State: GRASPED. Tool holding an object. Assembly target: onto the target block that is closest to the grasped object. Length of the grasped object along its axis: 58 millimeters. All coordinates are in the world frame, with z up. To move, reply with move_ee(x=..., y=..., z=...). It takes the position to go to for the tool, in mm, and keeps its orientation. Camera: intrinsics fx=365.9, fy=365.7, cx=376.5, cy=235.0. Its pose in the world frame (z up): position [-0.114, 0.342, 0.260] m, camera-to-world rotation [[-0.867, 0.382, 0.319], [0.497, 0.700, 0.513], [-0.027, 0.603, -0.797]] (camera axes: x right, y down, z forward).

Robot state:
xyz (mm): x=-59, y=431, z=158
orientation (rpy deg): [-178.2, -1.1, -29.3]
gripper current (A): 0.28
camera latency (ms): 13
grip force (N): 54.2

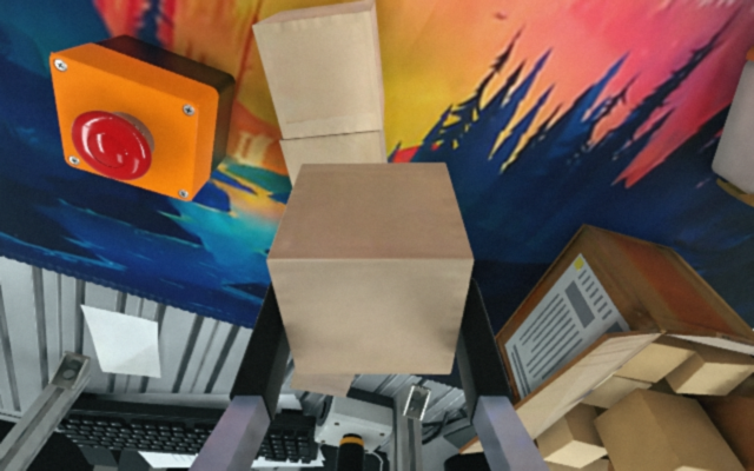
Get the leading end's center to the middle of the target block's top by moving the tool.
move_ee(x=-29, y=432, z=93)
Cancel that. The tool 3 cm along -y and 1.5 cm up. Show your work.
Now at x=-59, y=431, z=158
Move by x=0, y=-30, z=15
x: -59 + 0 = -59
y: 431 - 30 = 401
z: 158 + 15 = 173
So: move_ee(x=-59, y=401, z=173)
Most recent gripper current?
0.28 A
